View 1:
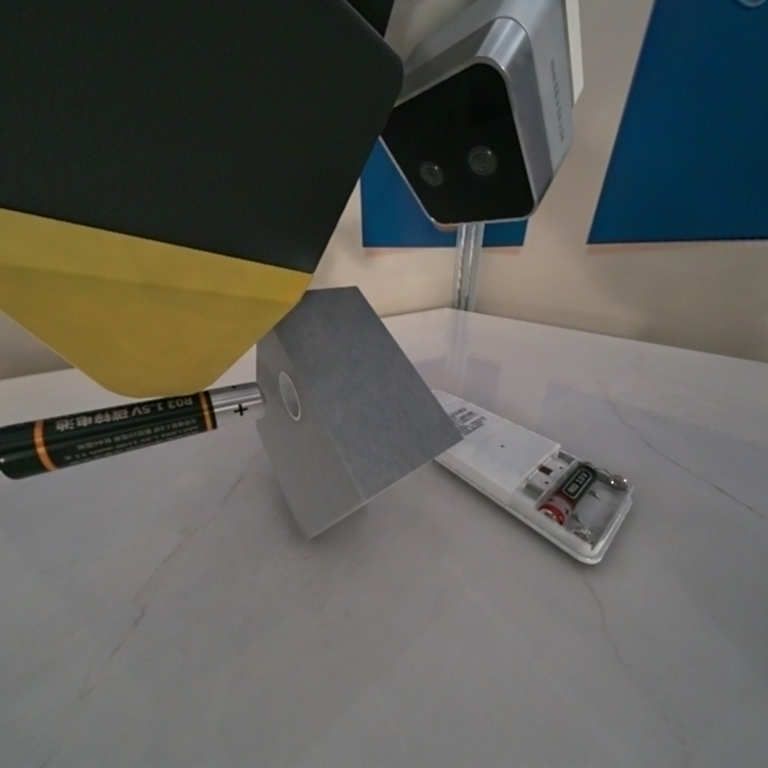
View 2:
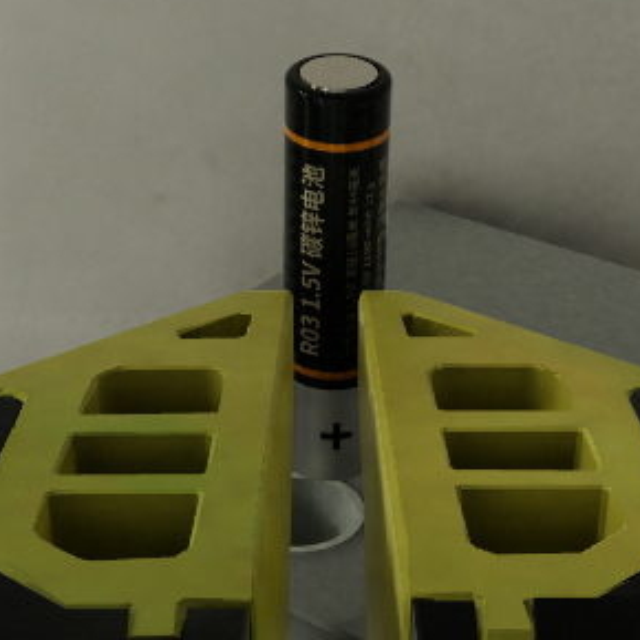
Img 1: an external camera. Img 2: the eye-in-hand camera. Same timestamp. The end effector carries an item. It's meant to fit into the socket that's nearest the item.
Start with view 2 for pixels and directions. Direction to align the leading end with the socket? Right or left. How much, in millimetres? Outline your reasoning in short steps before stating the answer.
Leading end at (329, 462), socket at (296, 510)
Gap along the axis ≈ 5.8 mm
Pushed straight in, it lands at (328, 510)
Its miss has a component of 32.1 px right
Scale that way ≈ 9.57 px/mm
Offset = 32.1 / 9.57 = 3.4 mm
Answer: Left, 3.4 mm
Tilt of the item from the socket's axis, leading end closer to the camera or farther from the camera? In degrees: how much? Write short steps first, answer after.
Leading end at (329, 462)
30 mm back along its center line: (335, 208)
If it were straight, that would be at (333, 196)
The difference has a component of 11.0 px closer to the camera
At about 4.29 px/mm, that's 11.0 / 4.29 = 2.6 mm
Its tail end leans asin(2.6 / 30) = 5° that way, so its leading end points farther from the camera
Answer: Farther, 5°
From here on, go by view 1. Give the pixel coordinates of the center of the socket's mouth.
(289, 396)
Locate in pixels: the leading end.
(264, 398)
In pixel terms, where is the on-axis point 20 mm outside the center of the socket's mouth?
(207, 421)
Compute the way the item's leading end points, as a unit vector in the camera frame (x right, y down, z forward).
[0.78, -0.19, 0.59]
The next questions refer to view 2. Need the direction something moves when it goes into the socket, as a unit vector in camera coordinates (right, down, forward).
[-0.01, 0.95, 0.32]
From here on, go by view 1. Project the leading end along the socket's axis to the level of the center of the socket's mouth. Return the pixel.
(284, 392)
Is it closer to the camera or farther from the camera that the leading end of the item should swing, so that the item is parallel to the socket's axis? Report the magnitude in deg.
Closer, 2°
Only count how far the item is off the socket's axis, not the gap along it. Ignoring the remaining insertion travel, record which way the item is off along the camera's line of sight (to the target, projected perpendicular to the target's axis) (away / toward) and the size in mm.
Away, 3.0 mm
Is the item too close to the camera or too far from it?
Too far
